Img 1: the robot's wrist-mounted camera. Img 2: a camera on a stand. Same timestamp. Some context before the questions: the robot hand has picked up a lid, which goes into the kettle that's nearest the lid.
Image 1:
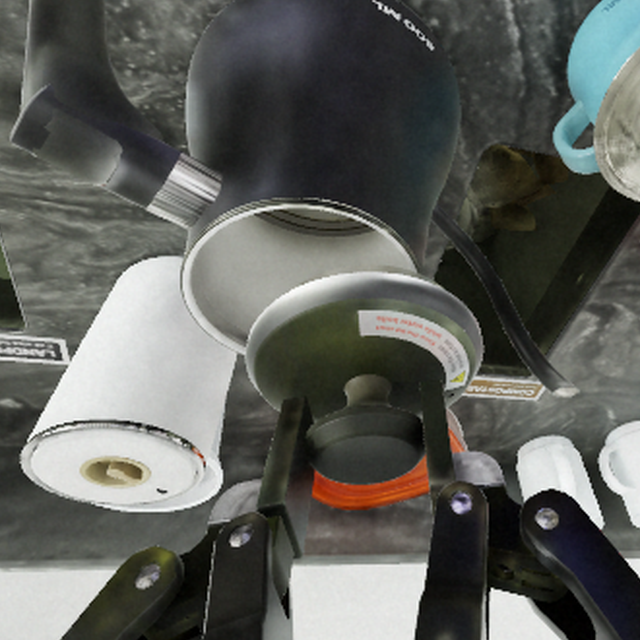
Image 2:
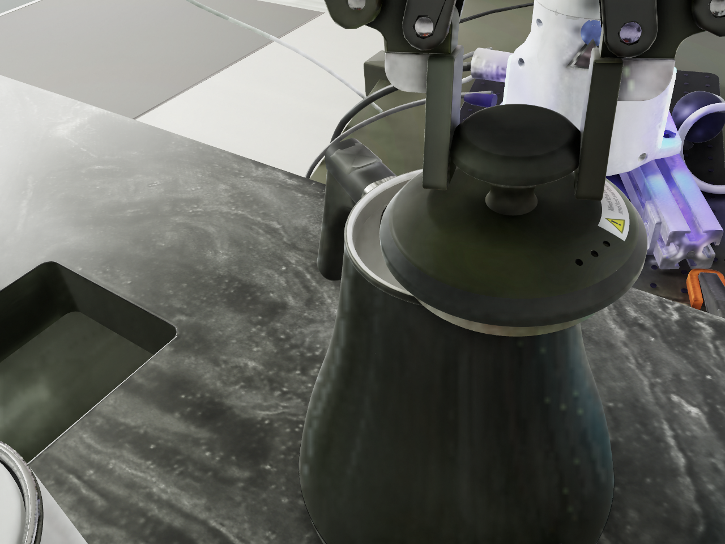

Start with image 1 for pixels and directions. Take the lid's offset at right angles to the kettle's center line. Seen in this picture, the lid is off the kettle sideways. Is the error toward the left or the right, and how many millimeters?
Toward the right, 22 mm

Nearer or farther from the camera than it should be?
farther

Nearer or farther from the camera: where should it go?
nearer
